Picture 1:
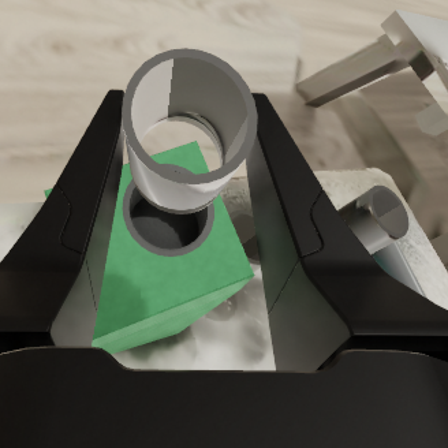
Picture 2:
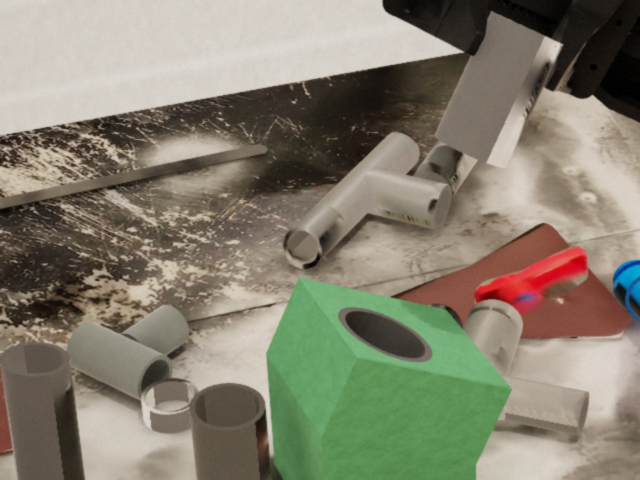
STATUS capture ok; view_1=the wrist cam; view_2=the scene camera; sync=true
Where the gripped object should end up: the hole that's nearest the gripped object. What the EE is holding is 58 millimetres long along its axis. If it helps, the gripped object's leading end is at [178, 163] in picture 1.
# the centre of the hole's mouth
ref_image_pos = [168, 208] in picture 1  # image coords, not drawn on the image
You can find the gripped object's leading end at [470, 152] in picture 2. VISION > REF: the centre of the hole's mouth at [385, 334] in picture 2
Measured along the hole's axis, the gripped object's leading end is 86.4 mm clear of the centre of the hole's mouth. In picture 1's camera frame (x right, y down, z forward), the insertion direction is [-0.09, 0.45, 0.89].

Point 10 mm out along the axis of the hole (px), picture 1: [169, 202]
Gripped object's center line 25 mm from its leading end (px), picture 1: [182, 145]
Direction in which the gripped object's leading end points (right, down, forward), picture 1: [-0.05, 0.30, 0.95]
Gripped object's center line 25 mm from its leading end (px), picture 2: [494, 99]
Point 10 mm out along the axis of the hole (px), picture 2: [394, 314]
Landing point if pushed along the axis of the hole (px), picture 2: [391, 327]
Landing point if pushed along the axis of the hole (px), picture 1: [161, 230]
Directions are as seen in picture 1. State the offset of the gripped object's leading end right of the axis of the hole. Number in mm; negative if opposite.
-0.6
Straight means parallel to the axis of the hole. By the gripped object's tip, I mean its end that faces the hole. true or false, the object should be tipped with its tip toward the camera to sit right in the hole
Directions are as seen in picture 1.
true
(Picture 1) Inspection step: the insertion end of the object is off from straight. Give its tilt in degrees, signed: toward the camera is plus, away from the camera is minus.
-9.8°
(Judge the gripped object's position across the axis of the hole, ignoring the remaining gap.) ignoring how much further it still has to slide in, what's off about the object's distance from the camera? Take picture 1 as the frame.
it's too close
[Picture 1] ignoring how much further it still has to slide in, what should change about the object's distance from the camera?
make it farther
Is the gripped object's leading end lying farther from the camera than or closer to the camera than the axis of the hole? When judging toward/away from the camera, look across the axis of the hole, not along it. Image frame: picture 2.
Farther
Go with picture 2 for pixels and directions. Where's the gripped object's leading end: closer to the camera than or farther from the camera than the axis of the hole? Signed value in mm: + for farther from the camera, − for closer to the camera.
11.1
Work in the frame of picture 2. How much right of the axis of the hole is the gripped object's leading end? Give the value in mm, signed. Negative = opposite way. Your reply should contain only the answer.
0.9
